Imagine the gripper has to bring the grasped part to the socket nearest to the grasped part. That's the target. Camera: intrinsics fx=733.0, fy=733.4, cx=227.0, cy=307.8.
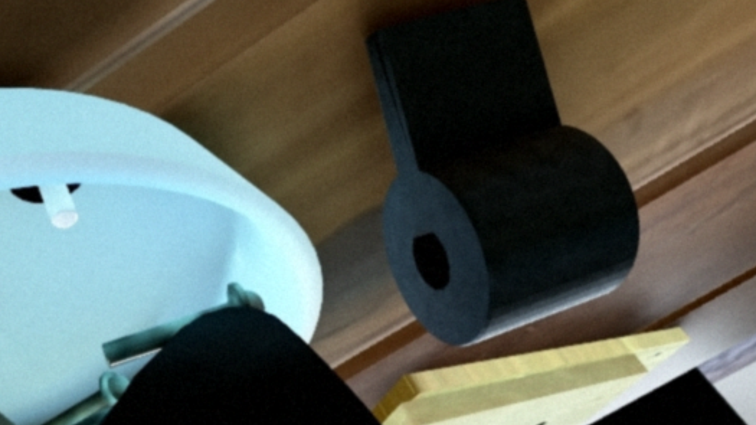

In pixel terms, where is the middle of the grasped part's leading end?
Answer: [263, 303]

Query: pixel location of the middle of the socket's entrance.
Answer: [430, 259]

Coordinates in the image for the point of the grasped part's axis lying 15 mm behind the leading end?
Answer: [161, 337]

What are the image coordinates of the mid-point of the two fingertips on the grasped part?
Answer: [203, 321]

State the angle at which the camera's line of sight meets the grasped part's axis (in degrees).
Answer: 73.5

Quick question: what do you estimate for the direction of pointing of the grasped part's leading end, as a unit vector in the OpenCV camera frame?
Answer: [0.92, -0.31, 0.24]

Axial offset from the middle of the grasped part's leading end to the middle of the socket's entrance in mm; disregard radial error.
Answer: 26.5 mm

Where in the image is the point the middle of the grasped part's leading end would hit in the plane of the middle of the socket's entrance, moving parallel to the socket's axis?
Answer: [427, 247]

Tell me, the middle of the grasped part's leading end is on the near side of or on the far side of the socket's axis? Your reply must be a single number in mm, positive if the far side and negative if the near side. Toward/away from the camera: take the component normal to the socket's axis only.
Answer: -0.4

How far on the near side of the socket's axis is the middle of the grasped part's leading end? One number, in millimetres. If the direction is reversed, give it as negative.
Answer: 0.4

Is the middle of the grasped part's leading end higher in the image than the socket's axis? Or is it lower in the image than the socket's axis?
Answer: Higher

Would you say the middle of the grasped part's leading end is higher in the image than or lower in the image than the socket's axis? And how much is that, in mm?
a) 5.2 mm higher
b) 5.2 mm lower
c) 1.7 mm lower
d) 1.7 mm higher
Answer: d
